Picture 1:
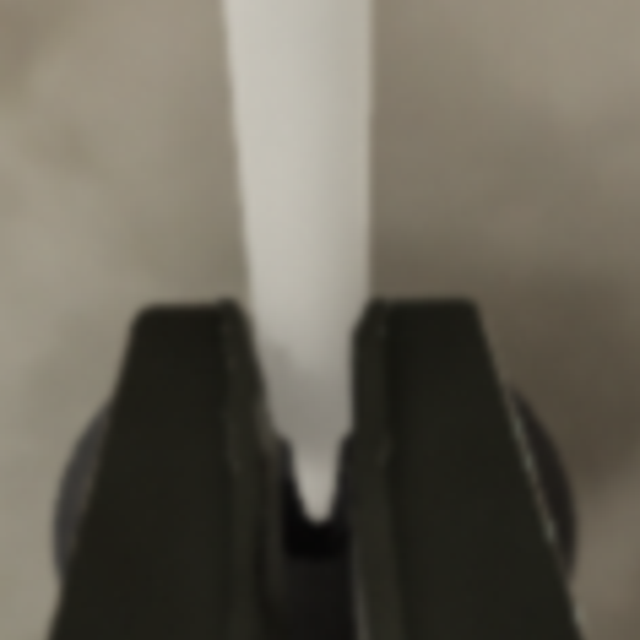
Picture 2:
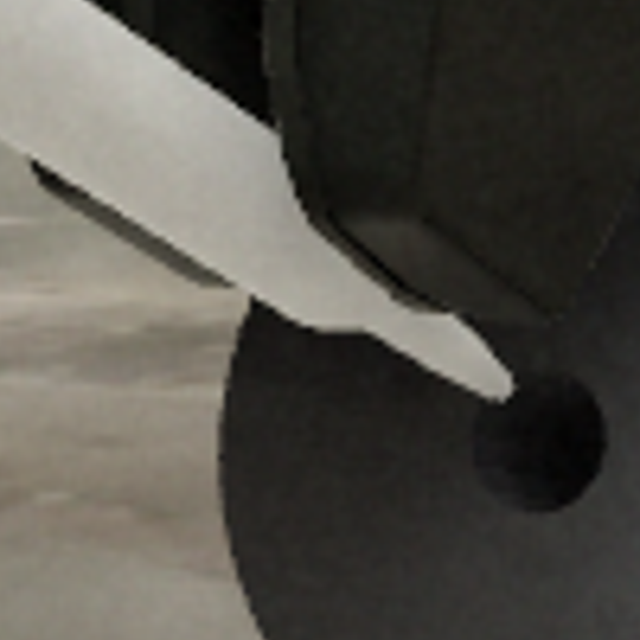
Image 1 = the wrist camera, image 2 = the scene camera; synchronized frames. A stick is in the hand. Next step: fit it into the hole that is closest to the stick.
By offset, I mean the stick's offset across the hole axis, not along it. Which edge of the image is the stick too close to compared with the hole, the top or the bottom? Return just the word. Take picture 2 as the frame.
top

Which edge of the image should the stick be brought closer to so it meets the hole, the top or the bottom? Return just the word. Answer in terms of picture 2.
bottom

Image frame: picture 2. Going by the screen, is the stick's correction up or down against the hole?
The correction is down on the screen.

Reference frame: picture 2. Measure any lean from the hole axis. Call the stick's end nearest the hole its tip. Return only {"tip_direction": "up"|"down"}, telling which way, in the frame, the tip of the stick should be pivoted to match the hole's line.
{"tip_direction": "up"}
